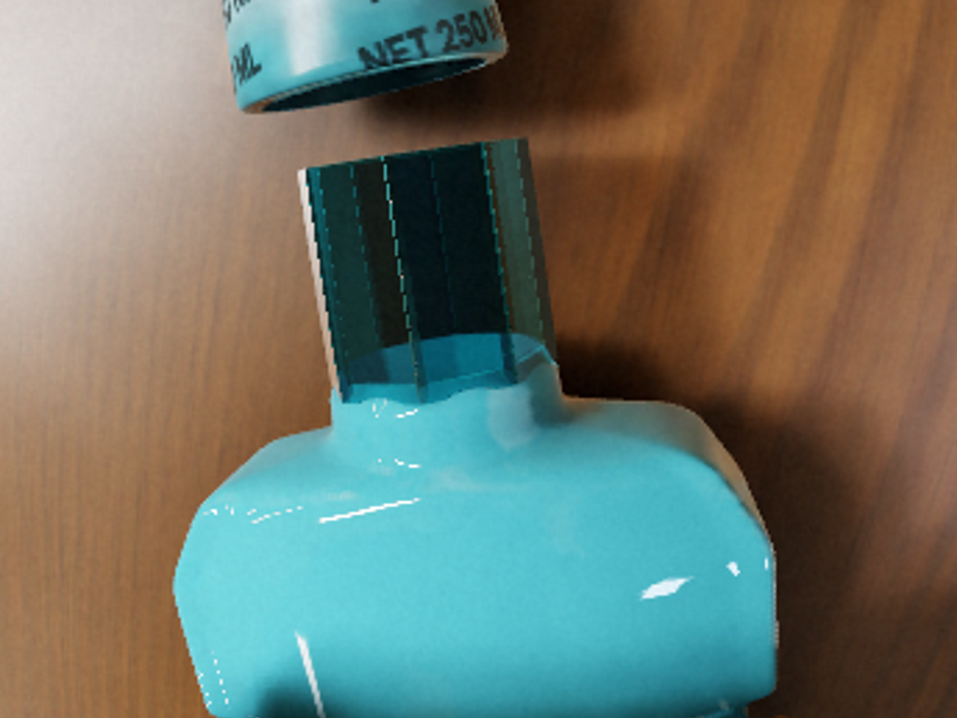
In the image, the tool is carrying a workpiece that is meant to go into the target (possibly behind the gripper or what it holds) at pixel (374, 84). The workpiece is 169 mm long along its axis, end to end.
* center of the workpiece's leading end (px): [409, 154]
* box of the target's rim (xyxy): [261, 56, 486, 110]
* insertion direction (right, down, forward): [-0.21, -0.98, -0.04]
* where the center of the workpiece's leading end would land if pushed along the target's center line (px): [392, 78]

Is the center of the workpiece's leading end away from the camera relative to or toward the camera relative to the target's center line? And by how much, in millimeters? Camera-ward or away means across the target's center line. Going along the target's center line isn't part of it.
Hard to tell from this view: probably between 7 mm toward and 8 mm away. A closer look or another angle would help.
